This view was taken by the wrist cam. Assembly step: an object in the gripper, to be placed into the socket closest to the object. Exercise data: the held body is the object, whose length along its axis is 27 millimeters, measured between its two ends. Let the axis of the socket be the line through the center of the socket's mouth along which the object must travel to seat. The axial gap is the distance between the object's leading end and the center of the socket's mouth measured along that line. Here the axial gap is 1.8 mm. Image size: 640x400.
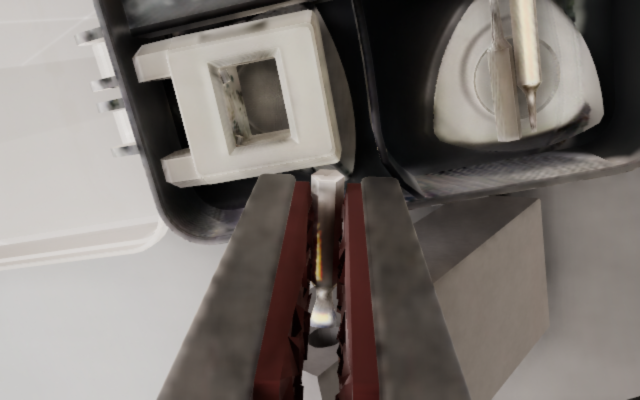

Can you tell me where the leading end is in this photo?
(323, 326)

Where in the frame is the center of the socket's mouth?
(325, 336)

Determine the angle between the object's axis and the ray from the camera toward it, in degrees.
48

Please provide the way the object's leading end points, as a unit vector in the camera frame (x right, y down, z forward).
[-0.02, 0.88, 0.47]

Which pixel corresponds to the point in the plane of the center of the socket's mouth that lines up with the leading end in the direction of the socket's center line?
(325, 336)

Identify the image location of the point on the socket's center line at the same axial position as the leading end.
(323, 326)

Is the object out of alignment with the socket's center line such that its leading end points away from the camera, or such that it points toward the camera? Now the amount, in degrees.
14 degrees away

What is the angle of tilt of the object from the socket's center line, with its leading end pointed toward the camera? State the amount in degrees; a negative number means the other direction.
-14

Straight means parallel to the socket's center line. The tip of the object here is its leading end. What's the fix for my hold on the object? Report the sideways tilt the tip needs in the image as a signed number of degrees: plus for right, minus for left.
10°

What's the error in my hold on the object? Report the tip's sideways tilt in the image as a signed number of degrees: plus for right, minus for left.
-10°

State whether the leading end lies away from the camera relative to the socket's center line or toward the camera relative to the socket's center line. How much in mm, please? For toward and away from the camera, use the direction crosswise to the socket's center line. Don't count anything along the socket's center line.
0.1 mm away
